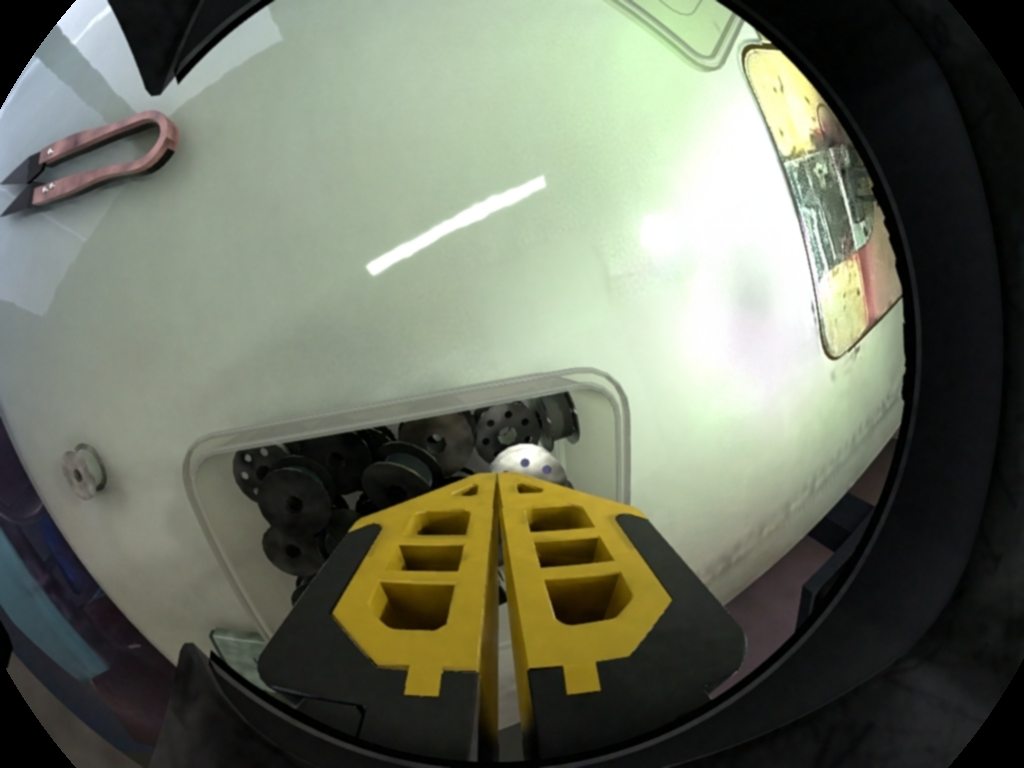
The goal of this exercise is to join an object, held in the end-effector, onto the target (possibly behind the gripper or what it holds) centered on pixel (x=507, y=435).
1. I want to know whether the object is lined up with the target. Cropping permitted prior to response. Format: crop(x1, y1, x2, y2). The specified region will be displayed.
crop(400, 320, 610, 530)
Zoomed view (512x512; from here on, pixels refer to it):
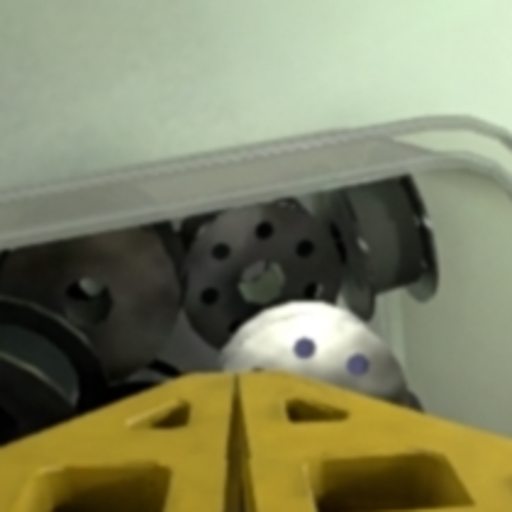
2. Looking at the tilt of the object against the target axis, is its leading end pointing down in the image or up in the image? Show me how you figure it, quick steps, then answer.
Leading end at [304, 391]
10 mm back along its center line: [313, 413]
If it were straight, that would be at [330, 432]
The difference has a component of 19.4 px up in the image
At about 8.28 px/mm, that's 19.4 / 8.28 = 2.3 mm
Its back end leans asin(2.3 / 10) = 13° that way, so its leading end points down in the image
So: down
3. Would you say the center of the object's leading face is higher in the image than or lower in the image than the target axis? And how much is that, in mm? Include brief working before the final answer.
Leading end at [304, 391], target at [262, 282]
Gap along the axis ≈ 14.7 mm
Pushed straight on, it lands at [272, 340]
Its miss has a component of 59.1 px down in the image
Scale that way ≈ 7.32 px/mm
Offset = 59.1 / 7.32 = 8.1 mm
So: lower, 8.1 mm
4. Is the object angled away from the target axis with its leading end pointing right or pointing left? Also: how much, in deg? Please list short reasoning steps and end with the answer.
Leading end at [304, 391]
10 mm back along its center line: [313, 413]
If it were straight, that would be at [330, 432]
The difference has a component of 16.1 px left
At about 9.24 px/mm, that's 16.1 / 9.24 = 1.7 mm
Its back end leans asin(1.7 / 10) = 10° that way, so its leading end points right
So: right, 10 deg
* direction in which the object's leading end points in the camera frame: [-0.07, 0.00, 1.00]
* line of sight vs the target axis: 25 deg
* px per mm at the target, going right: 7.9
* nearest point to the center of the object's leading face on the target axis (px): [293, 328]
